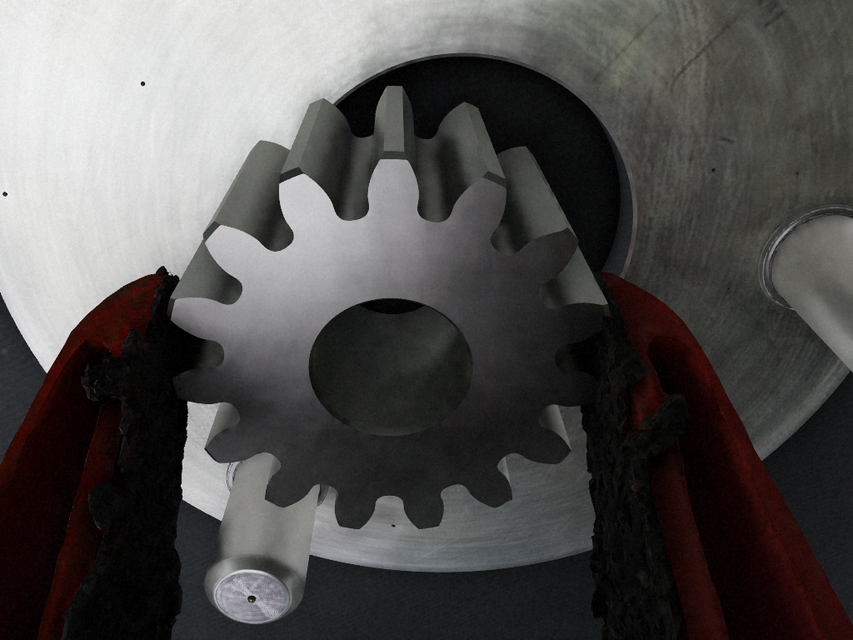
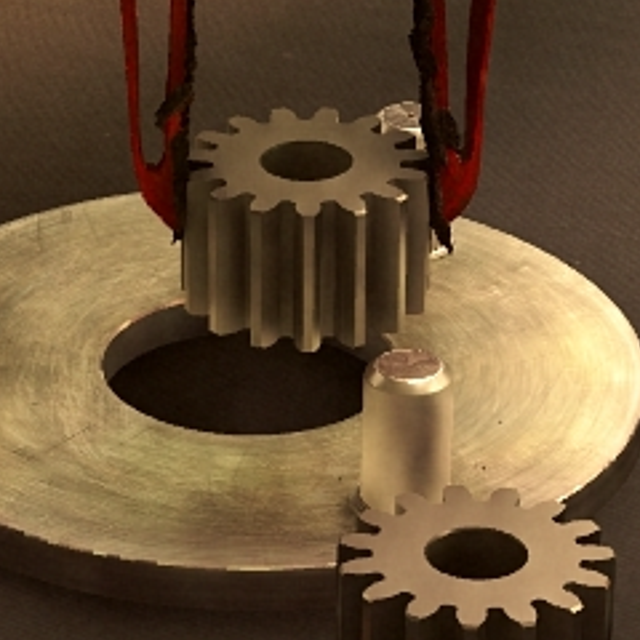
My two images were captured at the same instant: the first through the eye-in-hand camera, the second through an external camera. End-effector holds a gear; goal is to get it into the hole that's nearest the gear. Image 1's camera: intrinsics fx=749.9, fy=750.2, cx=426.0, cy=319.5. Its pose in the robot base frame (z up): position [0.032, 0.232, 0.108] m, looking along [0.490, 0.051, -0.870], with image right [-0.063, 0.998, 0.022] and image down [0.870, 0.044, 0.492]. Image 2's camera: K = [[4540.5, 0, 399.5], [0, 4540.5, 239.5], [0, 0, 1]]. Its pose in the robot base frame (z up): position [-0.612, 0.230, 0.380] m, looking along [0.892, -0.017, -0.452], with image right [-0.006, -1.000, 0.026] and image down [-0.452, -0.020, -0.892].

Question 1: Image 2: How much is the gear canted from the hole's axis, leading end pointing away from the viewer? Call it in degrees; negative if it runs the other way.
0

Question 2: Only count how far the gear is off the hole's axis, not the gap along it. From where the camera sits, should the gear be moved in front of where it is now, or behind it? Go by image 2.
behind

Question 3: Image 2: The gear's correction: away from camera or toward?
Away from the camera.

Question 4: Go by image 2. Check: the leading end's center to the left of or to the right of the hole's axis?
Right

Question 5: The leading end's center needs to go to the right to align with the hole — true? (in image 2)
No
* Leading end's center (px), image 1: [392, 259]
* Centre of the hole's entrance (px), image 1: [458, 239]
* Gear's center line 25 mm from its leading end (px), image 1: [391, 369]
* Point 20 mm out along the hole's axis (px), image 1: [468, 304]
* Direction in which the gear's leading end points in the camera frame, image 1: [-0.03, -0.49, 0.87]
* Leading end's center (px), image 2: [305, 294]
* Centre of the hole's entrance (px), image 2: [249, 361]
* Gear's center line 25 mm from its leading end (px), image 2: [306, 161]
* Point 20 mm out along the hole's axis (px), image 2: [250, 258]
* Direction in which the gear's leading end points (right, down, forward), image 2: [-0.01, 0.89, 0.45]
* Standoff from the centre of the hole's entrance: 15.1 mm
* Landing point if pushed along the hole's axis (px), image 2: [304, 372]
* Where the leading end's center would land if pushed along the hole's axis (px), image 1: [394, 214]

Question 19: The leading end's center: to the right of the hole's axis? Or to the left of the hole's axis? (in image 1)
Left
